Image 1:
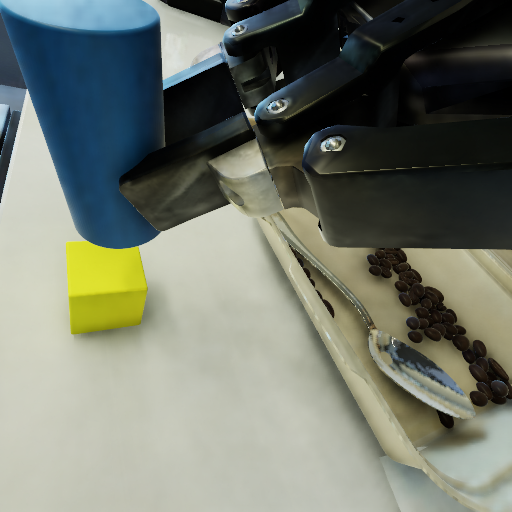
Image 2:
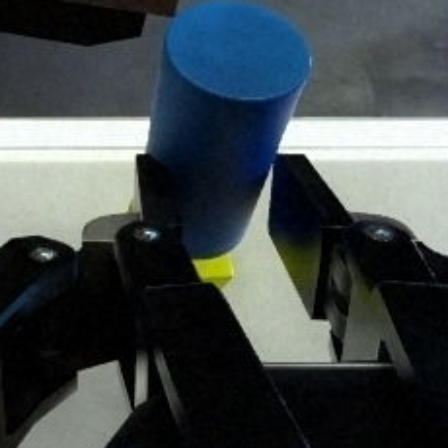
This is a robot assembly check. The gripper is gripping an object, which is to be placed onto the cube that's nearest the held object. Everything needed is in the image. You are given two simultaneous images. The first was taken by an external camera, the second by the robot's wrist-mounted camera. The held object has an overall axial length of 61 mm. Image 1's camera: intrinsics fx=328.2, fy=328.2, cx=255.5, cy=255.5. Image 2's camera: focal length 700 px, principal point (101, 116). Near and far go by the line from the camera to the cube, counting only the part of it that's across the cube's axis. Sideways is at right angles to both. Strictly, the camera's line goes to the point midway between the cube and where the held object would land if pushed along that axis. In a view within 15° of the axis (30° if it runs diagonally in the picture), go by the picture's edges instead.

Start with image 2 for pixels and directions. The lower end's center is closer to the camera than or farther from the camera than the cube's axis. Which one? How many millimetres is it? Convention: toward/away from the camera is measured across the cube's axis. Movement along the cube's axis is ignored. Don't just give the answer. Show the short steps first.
Image 2: lower end at (192, 211), cube at (181, 235)
Image 1: lower end at (122, 217), cube at (106, 264)
Let g be the gap along the axis, d the offset away from image 2's camera, and s the offset to the right in image 2
s ≈ -0.7 mm
In image 2 it looks 7.1 mm out along the axis: 0.41 g + 0.91 d = 7.1
In image 1 it looks 16.4 mm out along the axis: 0.65 g + 0.36 d + 0.67 s = 16.4
Solving: g = 28.8 mm, d = -5.2 mm
So: 5.2 mm closer

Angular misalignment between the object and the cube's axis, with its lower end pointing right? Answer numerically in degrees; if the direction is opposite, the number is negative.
6

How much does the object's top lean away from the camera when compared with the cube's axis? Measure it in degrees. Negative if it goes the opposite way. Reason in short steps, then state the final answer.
Lower end at (192, 211)
50 mm back along its center line: (230, 83)
If it were straight, that would be at (242, 116)
The difference has a component of 26.4 px farther from the camera
At about 3.87 px/mm, that's 26.4 / 3.87 = 6.8 mm
Its top leans asin(6.8 / 50) = 8° that way, so its lower end points closer to the camera
So: 8
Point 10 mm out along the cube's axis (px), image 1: (107, 247)
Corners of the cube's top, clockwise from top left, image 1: (64, 240), (137, 238), (149, 288), (67, 296)
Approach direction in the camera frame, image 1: [-0.33, 0.67, 0.67]
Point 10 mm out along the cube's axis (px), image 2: (188, 223)
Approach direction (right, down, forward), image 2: [-0.10, 0.51, 0.86]
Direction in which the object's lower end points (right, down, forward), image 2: [-0.07, 0.65, 0.76]
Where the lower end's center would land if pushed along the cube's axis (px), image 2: (172, 248)
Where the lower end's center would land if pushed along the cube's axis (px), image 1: (117, 270)
